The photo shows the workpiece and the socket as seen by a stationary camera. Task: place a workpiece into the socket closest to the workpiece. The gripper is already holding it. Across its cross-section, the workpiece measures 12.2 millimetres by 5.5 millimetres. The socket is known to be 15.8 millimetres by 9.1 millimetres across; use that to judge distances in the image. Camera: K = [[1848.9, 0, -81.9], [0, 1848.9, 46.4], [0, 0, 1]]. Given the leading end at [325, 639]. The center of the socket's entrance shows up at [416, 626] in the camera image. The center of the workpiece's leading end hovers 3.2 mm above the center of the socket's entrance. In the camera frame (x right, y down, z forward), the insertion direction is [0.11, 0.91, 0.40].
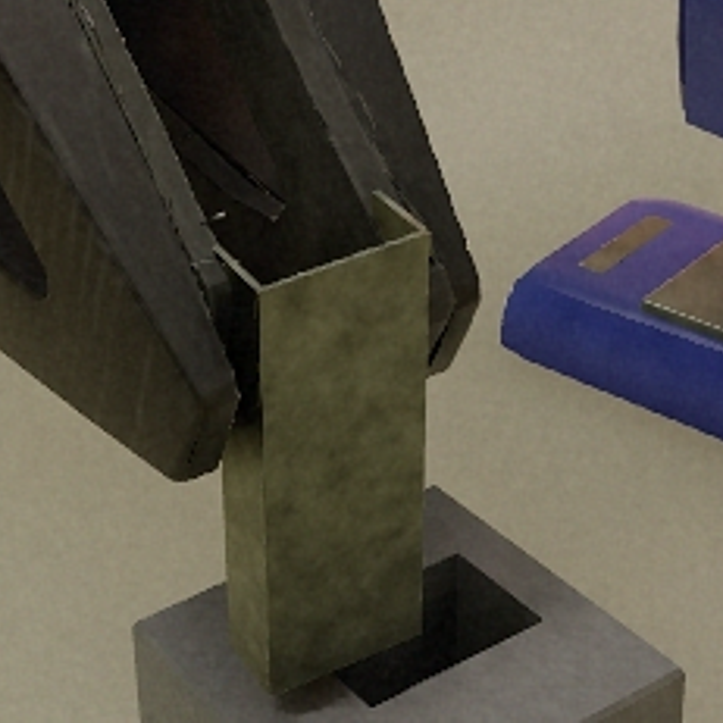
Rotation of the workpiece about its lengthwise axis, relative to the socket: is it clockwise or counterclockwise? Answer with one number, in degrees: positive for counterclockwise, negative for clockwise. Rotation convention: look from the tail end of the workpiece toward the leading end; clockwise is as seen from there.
-5.4
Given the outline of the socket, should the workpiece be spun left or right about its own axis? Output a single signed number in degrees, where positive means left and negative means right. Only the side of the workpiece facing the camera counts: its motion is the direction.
-5.4
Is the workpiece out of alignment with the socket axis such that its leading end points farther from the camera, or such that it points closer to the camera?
Farther
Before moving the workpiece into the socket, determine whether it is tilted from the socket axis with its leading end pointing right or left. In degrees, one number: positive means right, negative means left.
-0.9
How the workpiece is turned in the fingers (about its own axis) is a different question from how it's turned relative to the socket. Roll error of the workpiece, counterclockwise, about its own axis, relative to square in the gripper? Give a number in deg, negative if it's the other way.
-0.9
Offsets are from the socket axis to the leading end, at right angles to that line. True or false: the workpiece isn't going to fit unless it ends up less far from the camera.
False
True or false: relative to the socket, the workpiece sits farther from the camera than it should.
False
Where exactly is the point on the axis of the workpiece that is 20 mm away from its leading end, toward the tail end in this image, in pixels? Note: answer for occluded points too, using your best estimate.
[322, 417]
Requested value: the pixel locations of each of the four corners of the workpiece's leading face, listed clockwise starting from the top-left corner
[229, 644], [377, 584], [422, 634], [271, 699]
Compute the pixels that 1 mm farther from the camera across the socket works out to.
9.5
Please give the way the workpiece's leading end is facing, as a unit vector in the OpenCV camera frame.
[0.11, 0.88, 0.47]
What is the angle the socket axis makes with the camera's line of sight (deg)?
48.9
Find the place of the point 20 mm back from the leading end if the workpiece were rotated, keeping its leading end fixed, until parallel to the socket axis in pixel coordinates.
[318, 401]
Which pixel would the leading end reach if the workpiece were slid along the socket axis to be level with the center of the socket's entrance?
[326, 674]
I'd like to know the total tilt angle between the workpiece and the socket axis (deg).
4.8
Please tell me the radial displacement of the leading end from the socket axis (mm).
8
